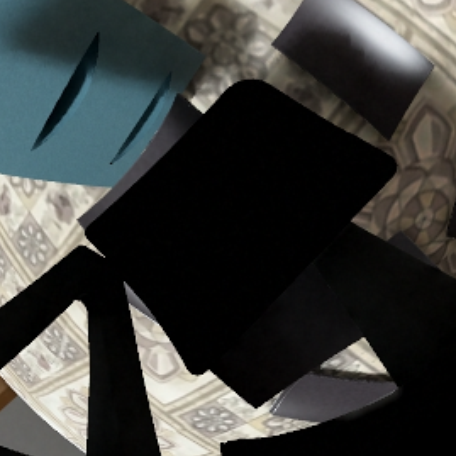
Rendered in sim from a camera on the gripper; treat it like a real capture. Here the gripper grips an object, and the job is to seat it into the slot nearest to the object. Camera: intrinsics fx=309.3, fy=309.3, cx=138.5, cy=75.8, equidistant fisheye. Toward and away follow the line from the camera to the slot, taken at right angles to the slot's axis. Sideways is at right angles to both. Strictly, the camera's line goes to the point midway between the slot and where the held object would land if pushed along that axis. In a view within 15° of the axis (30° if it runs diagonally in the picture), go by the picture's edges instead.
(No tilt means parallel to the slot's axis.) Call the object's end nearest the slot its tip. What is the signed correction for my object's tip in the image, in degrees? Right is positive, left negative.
3°

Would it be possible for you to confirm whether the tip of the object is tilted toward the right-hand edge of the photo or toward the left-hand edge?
It is tilted toward the left-hand edge.

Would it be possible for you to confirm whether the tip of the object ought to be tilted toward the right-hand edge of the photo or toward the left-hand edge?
It ought to be tilted toward the right-hand edge.

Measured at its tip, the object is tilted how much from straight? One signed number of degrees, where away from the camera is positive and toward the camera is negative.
-15°

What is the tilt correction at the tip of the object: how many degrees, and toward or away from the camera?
15° away from the camera

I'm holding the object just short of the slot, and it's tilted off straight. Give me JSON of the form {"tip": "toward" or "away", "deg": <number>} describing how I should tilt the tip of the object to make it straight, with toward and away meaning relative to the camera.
{"tip": "away", "deg": 15}

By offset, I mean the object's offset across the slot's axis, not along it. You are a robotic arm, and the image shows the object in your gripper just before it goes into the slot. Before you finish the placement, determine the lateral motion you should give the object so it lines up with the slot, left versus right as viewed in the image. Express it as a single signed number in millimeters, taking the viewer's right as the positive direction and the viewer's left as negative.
-2.1 mm

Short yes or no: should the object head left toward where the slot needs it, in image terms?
Yes
